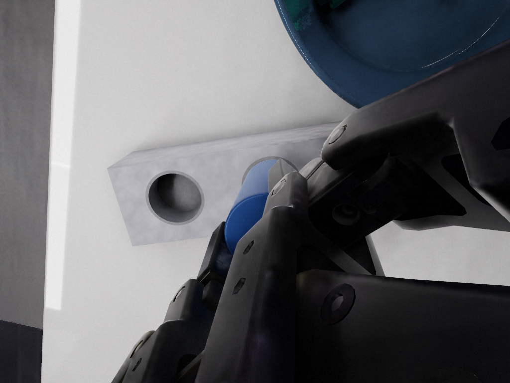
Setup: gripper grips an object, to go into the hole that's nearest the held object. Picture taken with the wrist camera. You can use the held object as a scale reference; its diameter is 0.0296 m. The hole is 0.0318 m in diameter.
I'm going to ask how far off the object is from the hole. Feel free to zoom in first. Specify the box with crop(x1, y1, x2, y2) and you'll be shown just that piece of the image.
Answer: crop(200, 120, 340, 260)
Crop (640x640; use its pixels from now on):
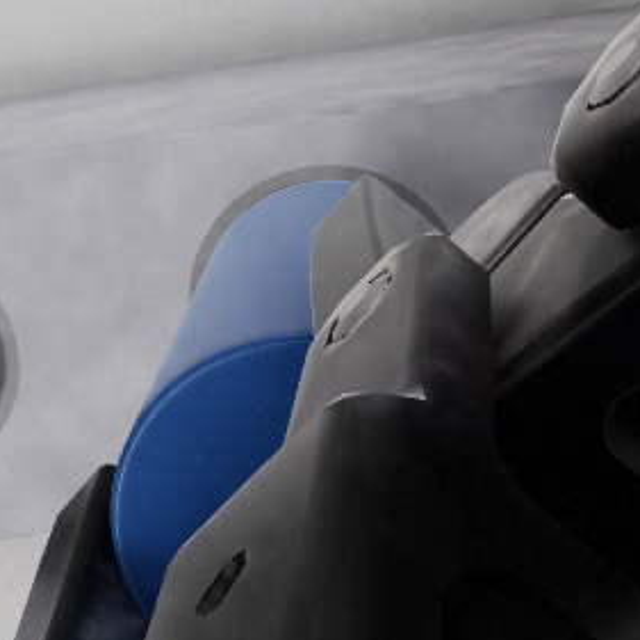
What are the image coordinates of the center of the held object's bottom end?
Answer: (331, 308)
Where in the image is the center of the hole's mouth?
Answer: (327, 300)
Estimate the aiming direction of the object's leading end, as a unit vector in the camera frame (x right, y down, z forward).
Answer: [0.08, -0.28, 0.96]
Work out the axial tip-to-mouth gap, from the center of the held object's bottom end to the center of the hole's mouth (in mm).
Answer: 22 mm
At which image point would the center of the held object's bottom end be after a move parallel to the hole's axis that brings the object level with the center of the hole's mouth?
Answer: (326, 248)
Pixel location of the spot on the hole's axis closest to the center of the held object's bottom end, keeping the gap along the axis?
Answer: (332, 364)
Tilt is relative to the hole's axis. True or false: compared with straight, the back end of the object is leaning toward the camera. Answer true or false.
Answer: true
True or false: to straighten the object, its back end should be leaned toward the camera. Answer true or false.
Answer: false
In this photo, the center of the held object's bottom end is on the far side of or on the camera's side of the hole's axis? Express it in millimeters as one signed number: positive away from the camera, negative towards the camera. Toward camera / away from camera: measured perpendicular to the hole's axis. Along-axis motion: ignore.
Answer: -7
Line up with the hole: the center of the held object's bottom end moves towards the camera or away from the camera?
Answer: Away
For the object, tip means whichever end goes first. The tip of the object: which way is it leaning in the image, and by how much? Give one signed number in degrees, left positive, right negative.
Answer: -3°
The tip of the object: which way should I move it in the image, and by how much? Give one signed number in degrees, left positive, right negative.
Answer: 3°
